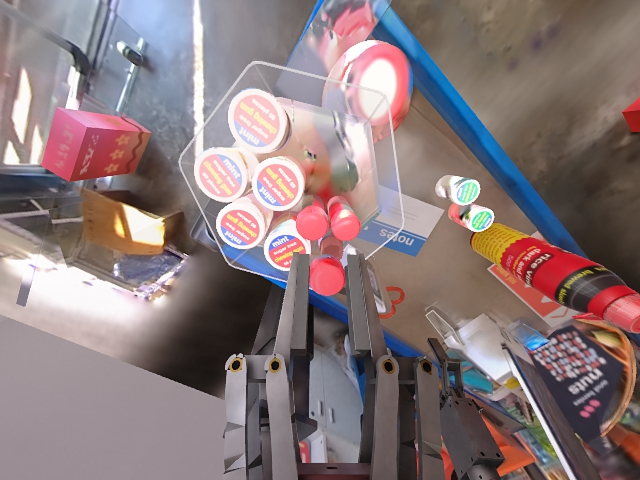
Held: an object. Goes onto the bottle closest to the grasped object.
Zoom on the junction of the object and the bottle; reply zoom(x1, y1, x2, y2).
zoom(260, 200, 360, 300)
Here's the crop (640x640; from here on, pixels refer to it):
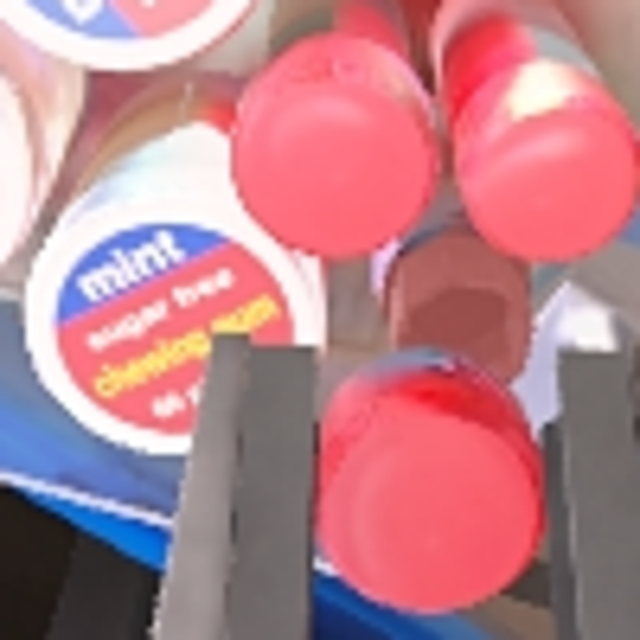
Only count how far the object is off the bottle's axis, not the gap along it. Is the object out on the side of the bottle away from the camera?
No
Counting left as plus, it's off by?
8.1 mm
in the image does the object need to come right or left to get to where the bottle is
right
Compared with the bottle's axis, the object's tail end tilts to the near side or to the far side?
near side
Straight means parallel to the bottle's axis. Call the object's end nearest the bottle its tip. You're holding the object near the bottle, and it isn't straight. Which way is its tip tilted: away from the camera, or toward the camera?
away
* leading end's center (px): (424, 450)
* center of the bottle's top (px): (464, 340)
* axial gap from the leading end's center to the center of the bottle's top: 41.2 mm
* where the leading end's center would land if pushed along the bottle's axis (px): (410, 311)
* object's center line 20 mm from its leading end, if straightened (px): (433, 542)
